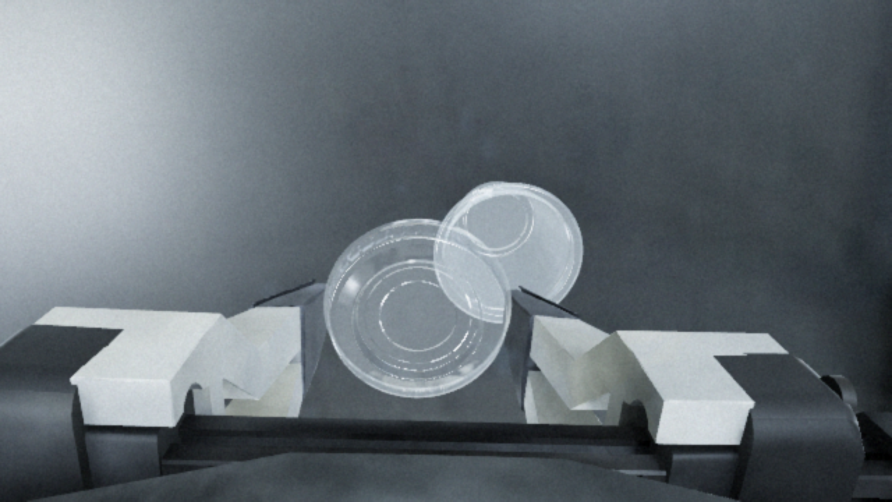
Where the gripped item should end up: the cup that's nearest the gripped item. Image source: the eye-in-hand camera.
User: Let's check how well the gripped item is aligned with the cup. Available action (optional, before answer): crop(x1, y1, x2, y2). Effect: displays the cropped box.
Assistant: crop(200, 12, 690, 502)
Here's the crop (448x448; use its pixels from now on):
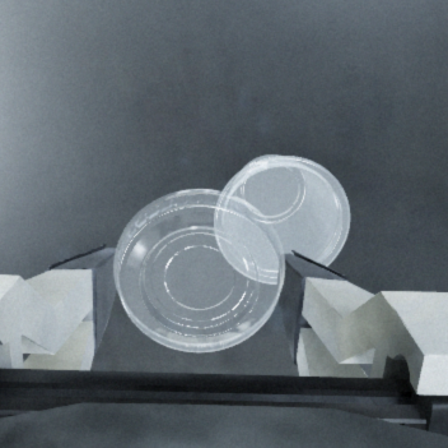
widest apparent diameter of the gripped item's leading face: 171 px
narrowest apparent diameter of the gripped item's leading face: 156 px
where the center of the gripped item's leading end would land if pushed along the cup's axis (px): (200, 234)
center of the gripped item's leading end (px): (199, 270)

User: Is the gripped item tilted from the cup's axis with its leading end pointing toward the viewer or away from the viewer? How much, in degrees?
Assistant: 0 degrees
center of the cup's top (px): (282, 224)
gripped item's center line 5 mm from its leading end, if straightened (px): (199, 279)
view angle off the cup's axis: 23 degrees
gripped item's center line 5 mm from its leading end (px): (199, 279)
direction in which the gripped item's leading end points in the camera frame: [-0.04, -0.35, 0.94]
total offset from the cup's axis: 26.2 mm
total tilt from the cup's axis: 0 degrees
